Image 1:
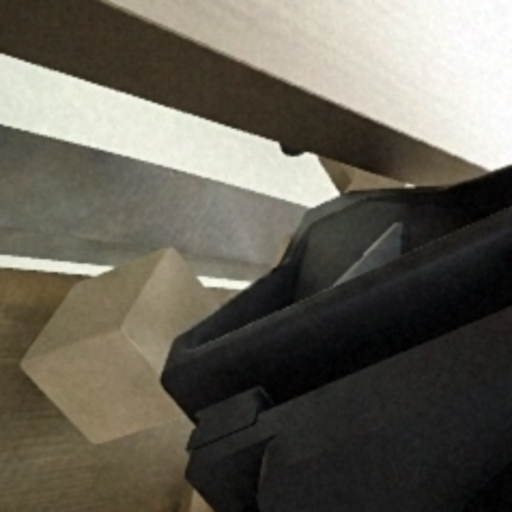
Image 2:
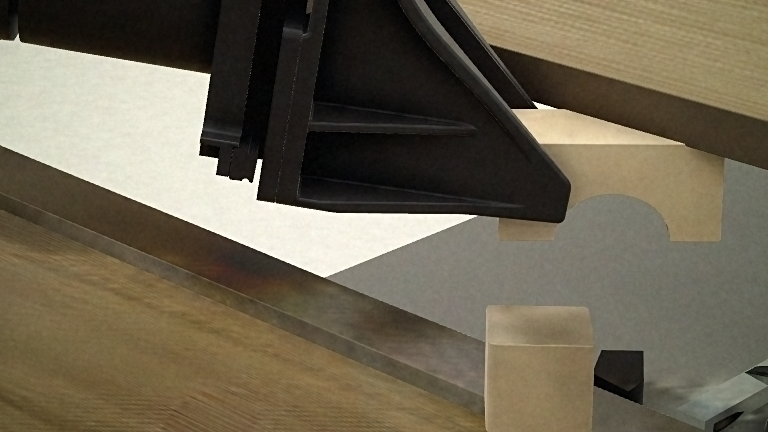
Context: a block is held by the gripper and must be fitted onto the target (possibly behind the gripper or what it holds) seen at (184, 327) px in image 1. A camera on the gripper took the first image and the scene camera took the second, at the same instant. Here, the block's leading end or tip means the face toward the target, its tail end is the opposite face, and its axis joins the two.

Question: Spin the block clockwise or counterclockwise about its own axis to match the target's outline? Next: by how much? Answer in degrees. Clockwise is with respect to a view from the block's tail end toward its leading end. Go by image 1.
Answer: 0 degrees
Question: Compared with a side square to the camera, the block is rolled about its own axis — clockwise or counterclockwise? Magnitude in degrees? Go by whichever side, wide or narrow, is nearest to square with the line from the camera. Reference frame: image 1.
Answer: counterclockwise, 29 degrees
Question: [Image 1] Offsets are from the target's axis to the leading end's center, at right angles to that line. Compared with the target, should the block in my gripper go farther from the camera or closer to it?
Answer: It should go closer to the camera.
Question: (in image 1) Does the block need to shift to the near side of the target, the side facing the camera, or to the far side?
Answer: near
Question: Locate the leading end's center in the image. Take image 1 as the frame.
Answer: (332, 245)
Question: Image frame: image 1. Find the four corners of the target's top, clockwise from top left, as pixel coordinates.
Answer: (171, 240), (238, 327), (199, 420), (120, 327)
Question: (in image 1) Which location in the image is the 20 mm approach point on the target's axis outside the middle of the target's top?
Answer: (257, 301)
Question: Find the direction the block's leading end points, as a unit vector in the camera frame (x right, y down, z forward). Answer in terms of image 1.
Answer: [-0.88, 0.32, 0.34]
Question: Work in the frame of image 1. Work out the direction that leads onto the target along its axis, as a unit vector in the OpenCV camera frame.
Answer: [-0.88, 0.33, 0.34]
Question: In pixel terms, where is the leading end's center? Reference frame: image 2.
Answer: (606, 222)
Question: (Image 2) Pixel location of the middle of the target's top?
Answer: (539, 324)
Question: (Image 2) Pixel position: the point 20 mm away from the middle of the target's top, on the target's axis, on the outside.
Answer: (541, 260)
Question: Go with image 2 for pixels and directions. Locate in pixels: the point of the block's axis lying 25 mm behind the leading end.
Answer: (608, 139)
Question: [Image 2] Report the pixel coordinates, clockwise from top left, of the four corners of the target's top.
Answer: (485, 304), (589, 305), (595, 345), (487, 343)
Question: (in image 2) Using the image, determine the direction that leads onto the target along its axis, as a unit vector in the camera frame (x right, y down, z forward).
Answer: [-0.01, 0.93, 0.36]
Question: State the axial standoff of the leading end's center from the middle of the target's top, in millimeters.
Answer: 33 mm
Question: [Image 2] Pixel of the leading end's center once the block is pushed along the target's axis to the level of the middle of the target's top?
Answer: (601, 329)
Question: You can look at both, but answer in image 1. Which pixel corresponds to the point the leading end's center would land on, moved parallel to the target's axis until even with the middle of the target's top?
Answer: (215, 288)
